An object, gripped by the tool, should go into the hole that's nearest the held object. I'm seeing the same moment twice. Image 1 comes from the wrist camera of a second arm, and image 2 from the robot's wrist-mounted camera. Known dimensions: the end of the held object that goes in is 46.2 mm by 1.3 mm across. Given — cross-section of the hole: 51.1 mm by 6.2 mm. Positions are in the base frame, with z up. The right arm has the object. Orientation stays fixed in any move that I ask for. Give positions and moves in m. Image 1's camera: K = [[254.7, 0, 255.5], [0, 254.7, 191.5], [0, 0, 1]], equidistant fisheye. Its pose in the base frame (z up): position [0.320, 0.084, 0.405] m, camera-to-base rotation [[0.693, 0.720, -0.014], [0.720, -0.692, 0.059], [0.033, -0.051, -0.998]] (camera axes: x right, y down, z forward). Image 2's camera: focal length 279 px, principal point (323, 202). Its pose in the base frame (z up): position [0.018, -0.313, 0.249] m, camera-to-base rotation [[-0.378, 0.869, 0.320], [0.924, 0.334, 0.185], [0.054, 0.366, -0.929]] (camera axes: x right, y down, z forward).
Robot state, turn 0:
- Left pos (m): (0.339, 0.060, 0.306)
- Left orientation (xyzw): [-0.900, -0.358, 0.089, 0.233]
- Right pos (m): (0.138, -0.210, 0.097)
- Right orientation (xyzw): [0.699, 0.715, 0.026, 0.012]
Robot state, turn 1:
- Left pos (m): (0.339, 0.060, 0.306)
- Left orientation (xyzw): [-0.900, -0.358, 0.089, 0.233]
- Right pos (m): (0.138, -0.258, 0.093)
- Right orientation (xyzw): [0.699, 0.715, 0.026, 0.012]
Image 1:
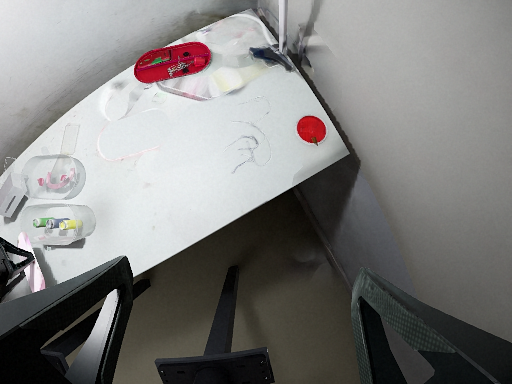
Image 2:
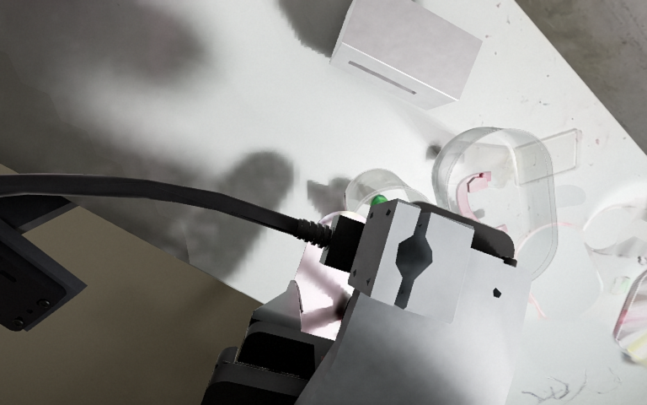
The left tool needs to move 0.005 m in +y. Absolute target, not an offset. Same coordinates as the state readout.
(0.339, 0.065, 0.306)
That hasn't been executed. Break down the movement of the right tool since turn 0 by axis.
(0.000, -0.048, -0.004)
